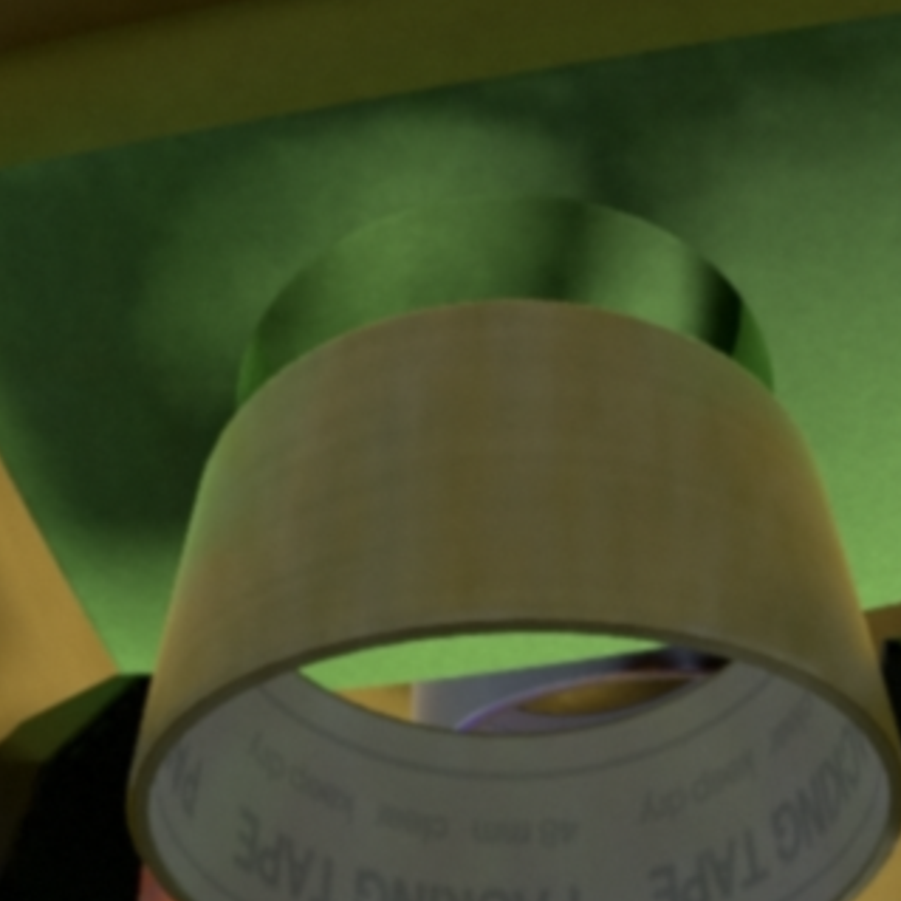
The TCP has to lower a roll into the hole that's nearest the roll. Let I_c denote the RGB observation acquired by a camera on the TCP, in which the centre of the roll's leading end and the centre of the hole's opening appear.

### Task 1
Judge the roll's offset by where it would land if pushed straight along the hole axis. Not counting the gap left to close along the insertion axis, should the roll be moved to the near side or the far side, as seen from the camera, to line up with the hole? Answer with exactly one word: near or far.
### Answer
far

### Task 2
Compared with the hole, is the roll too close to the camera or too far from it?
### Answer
Too close

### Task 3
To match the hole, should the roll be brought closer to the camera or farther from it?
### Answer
Farther
